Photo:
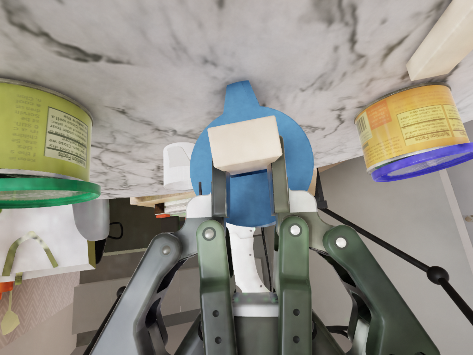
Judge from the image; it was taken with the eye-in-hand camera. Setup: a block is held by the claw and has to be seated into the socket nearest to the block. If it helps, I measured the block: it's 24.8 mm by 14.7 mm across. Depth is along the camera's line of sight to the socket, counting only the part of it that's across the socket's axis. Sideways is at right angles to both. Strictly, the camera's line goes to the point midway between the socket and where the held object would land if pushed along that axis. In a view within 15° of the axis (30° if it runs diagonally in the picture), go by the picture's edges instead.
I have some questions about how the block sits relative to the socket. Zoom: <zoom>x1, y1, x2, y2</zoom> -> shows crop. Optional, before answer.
<zoom>150, 70, 320, 240</zoom>
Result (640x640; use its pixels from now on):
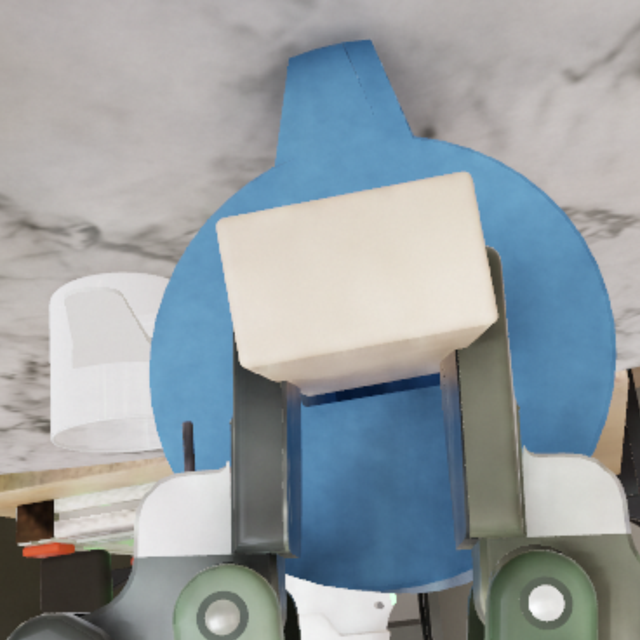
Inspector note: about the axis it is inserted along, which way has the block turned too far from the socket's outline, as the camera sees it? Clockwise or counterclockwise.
counterclockwise
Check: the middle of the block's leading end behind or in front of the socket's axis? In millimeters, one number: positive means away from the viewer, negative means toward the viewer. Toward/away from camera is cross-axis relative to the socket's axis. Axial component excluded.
0
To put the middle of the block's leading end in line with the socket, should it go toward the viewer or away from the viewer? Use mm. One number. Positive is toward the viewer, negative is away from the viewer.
0
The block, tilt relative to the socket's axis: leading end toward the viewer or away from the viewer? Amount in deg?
away, 14 degrees
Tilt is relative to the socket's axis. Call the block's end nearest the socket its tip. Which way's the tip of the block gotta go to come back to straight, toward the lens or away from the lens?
Toward
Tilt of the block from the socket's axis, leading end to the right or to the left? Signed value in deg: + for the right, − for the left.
-2
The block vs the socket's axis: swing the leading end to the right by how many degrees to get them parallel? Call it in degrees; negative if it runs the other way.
+2
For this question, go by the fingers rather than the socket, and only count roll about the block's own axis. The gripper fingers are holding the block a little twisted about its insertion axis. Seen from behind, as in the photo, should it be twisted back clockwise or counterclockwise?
Clockwise
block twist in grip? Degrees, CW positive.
-8°
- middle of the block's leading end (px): (366, 344)
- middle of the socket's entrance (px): (369, 349)
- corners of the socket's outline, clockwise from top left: (291, 318), (437, 291), (452, 383), (302, 407)
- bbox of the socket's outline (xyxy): [291, 291, 452, 407]
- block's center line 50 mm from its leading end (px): (360, 306)
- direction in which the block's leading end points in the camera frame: [0.06, 0.03, 1.00]
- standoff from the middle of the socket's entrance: 4 mm
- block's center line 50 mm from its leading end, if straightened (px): (303, 232)
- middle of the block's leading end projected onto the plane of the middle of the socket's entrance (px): (369, 350)
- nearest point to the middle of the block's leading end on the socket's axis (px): (366, 343)
